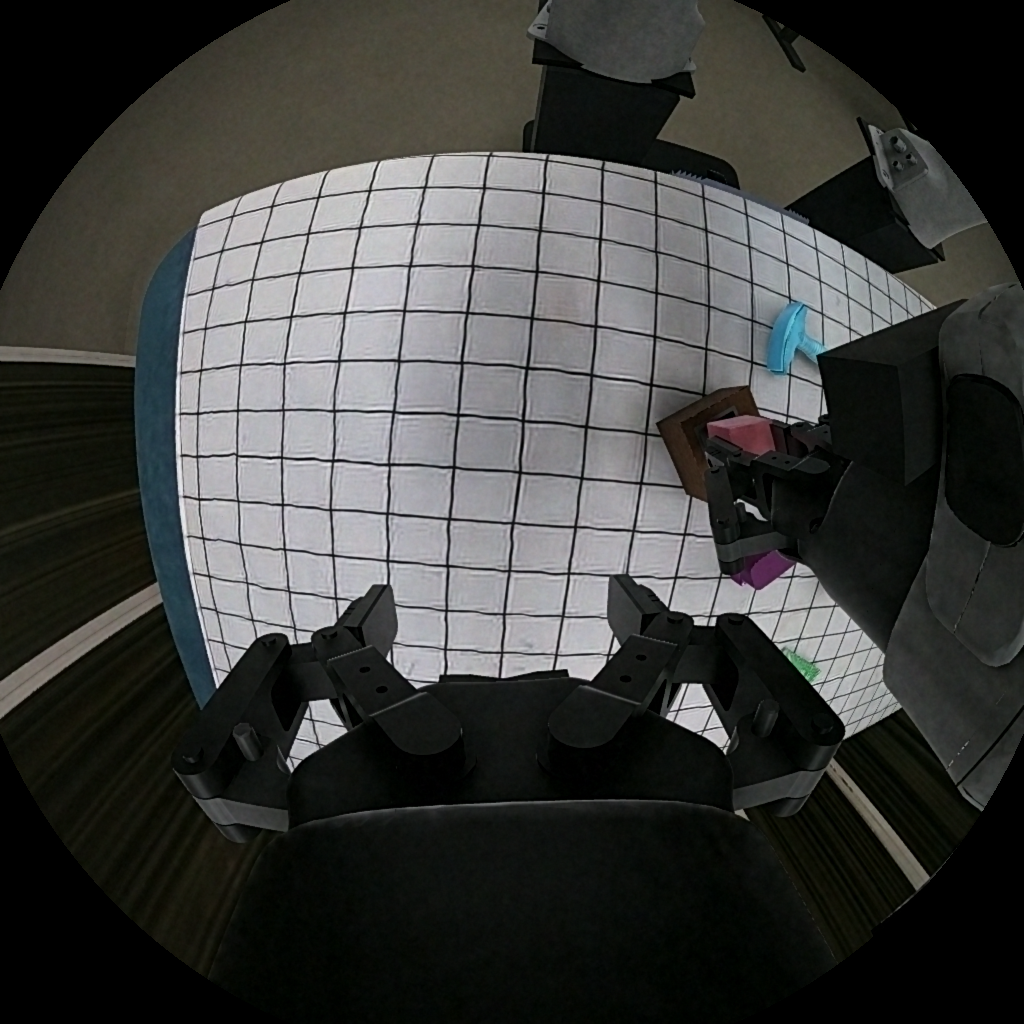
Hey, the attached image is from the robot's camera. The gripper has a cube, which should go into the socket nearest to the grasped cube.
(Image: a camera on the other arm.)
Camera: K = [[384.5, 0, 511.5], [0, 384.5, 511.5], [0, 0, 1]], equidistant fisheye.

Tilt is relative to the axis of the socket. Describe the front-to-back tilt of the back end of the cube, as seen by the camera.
Leaning toward the camera
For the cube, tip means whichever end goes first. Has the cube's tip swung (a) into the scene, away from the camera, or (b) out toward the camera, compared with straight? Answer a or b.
a
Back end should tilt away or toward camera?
away
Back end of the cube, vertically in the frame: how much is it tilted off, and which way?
5.4°, down
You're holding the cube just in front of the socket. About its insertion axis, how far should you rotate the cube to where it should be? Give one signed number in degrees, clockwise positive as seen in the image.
-14.0°
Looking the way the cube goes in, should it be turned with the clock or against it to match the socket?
Against it
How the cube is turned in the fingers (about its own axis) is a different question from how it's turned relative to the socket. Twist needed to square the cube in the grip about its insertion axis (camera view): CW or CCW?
CCW
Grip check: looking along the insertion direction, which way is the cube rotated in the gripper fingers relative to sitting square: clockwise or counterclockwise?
Clockwise
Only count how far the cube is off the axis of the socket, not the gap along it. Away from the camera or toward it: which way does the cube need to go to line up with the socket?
away
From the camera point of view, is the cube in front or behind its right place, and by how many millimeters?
In front, 2.3 mm
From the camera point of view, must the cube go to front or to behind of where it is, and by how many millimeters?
To behind, 2.3 mm
